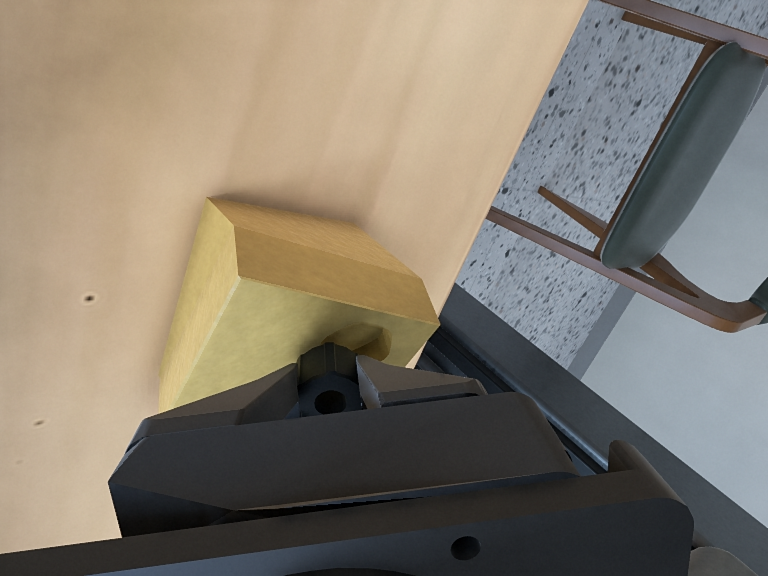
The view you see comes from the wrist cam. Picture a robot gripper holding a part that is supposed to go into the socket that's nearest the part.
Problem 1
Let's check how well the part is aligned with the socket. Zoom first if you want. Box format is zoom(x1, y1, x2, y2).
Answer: zoom(210, 280, 410, 480)
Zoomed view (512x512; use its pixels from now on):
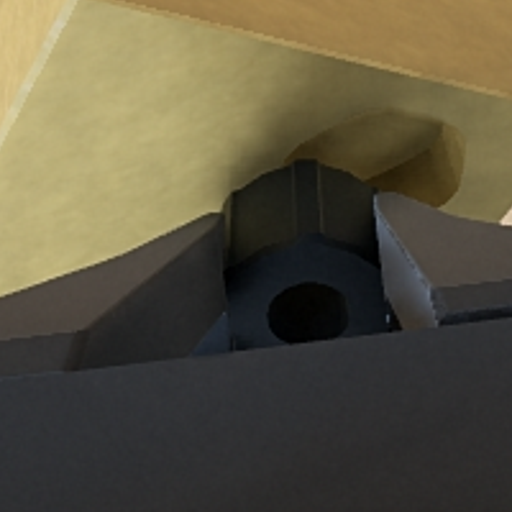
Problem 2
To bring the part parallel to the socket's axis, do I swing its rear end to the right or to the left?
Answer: right
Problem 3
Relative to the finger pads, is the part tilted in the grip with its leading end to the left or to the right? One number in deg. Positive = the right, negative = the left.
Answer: 0
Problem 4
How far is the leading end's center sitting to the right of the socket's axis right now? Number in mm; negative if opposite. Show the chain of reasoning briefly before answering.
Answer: Leading end at (305, 228), socket at (373, 176)
Gap along the axis ≈ 4.6 mm
Pushed straight in, it lands at (298, 198)
Its miss has a component of 78.0 px to the left
Scale that way ≈ 8.17 px/mm
Offset = 78.0 / 8.17 = 9.5 mm
Answer: -9.5
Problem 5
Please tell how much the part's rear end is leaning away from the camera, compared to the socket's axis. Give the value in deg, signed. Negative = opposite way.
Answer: -16
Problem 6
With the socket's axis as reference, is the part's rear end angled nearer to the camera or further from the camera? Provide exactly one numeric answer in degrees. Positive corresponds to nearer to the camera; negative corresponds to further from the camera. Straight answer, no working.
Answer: 16
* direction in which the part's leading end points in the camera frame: [-0.11, -0.49, 0.86]
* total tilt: 17°
